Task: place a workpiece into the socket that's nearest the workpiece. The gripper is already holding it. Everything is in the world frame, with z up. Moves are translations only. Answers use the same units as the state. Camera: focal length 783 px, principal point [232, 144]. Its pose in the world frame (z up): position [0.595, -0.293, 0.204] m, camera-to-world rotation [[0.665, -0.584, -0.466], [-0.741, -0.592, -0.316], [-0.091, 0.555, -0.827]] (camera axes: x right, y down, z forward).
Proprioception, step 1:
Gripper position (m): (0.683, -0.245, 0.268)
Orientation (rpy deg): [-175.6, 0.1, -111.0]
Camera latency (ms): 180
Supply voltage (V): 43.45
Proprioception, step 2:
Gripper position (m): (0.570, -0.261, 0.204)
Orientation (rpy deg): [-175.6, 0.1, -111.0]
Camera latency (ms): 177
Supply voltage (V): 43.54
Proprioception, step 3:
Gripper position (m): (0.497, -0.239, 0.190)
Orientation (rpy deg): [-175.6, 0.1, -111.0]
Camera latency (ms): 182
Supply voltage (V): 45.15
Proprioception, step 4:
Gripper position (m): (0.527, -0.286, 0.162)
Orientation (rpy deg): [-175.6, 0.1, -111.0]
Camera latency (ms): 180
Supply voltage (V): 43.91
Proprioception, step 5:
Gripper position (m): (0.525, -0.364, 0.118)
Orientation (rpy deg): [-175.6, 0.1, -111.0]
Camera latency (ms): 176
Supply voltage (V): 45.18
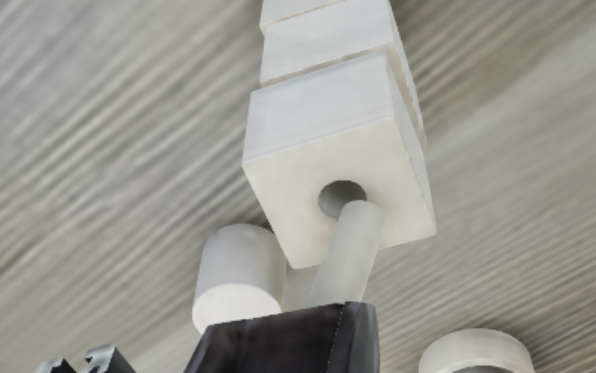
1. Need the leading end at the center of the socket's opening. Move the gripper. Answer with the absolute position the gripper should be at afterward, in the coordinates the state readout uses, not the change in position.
(0.523, -0.360, 0.116)
